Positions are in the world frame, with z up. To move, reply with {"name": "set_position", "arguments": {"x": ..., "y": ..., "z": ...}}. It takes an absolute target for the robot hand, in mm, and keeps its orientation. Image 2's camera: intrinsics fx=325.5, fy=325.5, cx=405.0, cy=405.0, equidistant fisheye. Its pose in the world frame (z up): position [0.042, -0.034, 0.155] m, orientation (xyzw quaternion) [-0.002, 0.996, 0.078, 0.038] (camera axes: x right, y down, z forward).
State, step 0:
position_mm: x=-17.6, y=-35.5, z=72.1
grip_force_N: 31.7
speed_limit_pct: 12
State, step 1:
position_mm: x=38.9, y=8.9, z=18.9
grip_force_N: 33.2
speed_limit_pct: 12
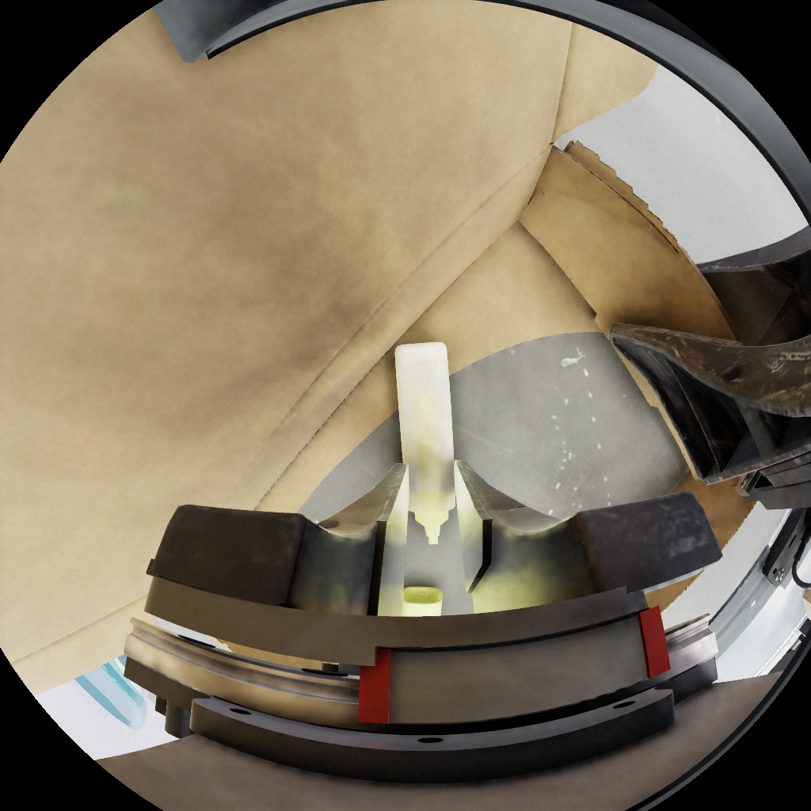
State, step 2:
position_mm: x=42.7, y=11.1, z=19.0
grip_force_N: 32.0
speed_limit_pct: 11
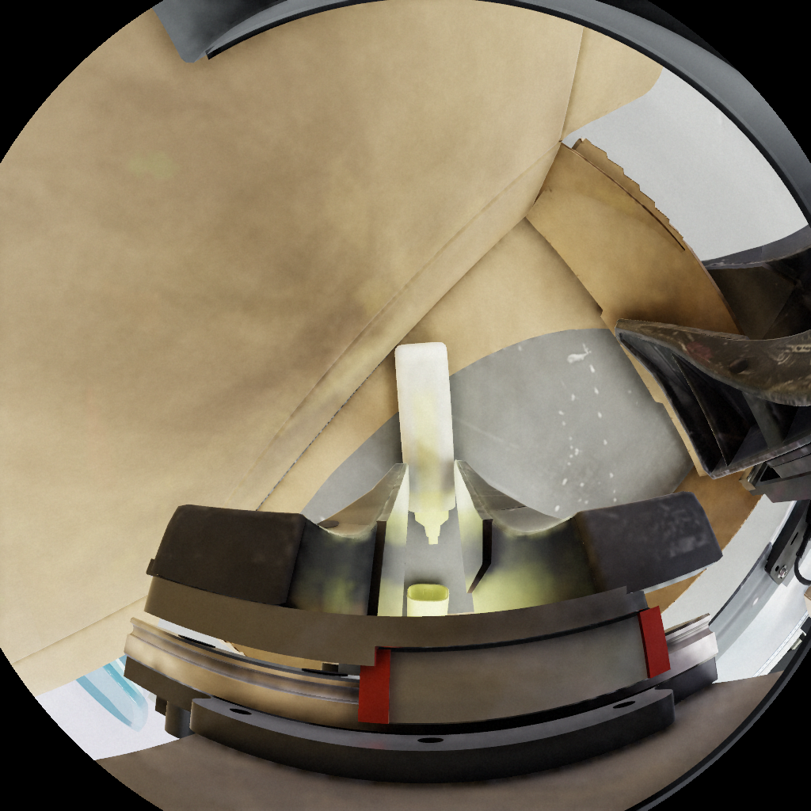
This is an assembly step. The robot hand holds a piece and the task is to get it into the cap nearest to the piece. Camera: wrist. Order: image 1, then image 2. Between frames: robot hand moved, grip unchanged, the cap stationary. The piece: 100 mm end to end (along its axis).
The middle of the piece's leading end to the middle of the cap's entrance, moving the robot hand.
{"name": "set_position", "arguments": {"x": 44.3, "y": 45.9, "z": 19.1}}

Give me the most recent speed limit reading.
11%
